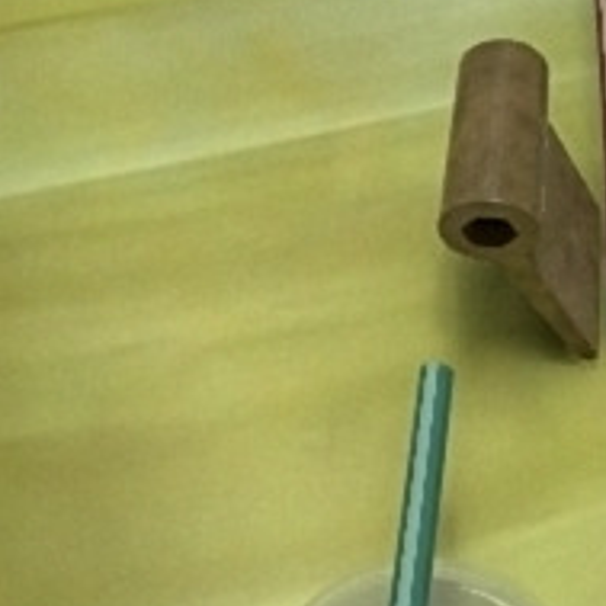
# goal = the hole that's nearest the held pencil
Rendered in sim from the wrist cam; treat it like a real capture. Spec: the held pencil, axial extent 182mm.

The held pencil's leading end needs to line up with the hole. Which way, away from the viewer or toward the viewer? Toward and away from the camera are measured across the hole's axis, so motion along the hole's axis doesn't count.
toward

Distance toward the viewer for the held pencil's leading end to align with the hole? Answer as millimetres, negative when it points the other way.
8.3

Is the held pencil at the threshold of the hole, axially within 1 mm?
no

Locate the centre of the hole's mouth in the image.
(489, 232)

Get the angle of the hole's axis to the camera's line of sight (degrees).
54.6

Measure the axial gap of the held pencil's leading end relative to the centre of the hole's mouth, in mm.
31.9

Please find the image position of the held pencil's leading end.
(437, 371)

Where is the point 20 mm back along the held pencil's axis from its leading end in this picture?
(427, 454)

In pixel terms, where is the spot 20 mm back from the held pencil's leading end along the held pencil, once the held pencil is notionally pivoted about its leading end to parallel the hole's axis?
(425, 455)

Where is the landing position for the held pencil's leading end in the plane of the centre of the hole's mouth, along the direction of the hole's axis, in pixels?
(452, 249)

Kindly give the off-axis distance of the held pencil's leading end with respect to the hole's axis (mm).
11.5
